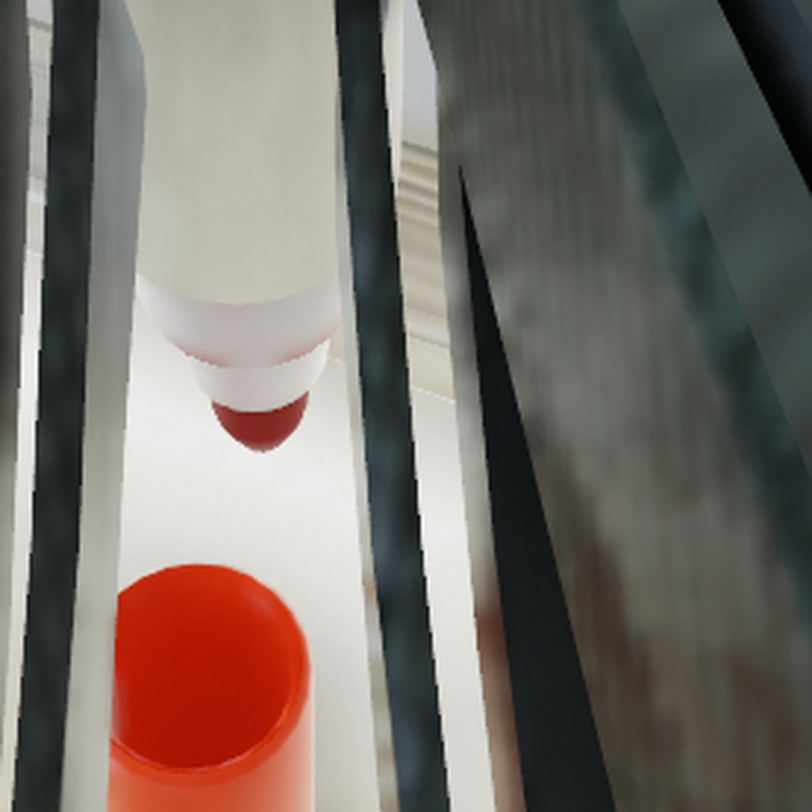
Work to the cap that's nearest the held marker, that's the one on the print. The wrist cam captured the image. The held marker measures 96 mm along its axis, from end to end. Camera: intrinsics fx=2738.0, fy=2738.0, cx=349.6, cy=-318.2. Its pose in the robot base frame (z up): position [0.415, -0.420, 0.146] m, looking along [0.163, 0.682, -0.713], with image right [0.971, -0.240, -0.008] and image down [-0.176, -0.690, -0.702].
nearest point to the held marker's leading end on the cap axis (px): (167, 434)
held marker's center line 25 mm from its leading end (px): (235, 88)
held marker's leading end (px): (262, 435)
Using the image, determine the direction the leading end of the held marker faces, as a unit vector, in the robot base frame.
[0.02, 0.05, -1.00]
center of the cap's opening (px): (193, 667)
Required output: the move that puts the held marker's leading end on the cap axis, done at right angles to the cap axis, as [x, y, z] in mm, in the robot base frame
[-3.6, 0.9, 0.0]
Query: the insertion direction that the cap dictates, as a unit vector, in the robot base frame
[0.00, 0.00, -1.00]
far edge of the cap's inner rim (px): (186, 574)
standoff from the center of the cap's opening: 20.7 mm
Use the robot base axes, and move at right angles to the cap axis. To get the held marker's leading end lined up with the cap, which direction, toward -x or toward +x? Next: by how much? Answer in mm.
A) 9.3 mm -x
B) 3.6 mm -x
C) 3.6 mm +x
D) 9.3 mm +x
B
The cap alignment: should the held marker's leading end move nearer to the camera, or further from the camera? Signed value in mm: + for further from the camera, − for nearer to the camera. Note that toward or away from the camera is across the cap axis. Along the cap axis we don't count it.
0.5
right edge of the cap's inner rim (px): (293, 656)
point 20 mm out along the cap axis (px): (168, 443)
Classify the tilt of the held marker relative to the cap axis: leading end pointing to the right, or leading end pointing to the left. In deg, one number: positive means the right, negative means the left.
0.6
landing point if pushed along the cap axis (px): (277, 668)
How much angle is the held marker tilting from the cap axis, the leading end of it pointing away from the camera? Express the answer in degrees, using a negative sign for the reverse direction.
3.2
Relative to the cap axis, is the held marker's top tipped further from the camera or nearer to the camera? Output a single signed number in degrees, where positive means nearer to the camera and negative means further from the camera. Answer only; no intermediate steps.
3.2
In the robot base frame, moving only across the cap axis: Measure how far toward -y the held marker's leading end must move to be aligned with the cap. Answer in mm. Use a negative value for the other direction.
-0.9
